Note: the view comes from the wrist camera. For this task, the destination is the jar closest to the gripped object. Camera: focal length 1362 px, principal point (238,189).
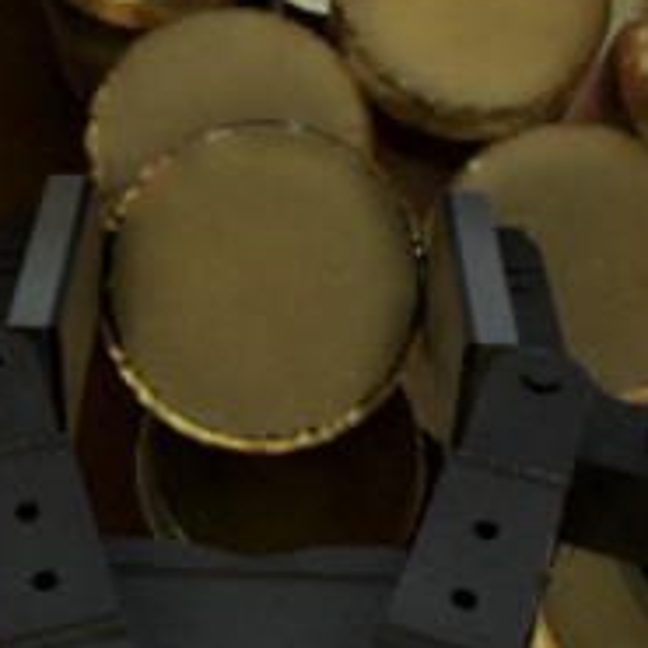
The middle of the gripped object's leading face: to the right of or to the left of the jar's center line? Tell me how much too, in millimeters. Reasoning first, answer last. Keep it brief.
Bottom at (262,286), jar at (284,443)
Gap along the axis ≈ 14.3 mm
Pushed straight on, it lands at (261,308)
Its miss has a component of 22.4 px left
Scale that way ≈ 6.11 px/mm
Offset = 22.4 / 6.11 = 3.7 mm
Final answer: 3.7 mm left

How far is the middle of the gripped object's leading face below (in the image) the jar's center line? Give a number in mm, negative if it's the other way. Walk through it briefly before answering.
Bottom at (262,286), jar at (284,443)
Gap along the axis ≈ 14.3 mm
Pushed straight on, it lands at (261,308)
Its miss has a component of 135.8 px toward the top of the picture
Scale that way ≈ 6.06 px/mm
Offset = 135.8 / 6.06 = 22.4 mm
Final answer: -22.4

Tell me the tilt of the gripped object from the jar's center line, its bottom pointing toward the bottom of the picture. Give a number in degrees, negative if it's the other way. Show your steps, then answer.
Bottom at (262,286)
10 mm back along its center line: (263,280)
If it were straight, that would be at (264,270)
The difference has a component of 10.2 px toward the bottom of the picture
At about 6.5 px/mm, that's 10.2 / 6.5 = 1.6 mm
Its upper end leans asin(1.6 / 10) = 9° that way, so its bottom points toward the top of the picture
Final answer: -9
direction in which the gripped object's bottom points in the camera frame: [0.01, 0.16, 0.99]
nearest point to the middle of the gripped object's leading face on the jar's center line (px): (287,430)
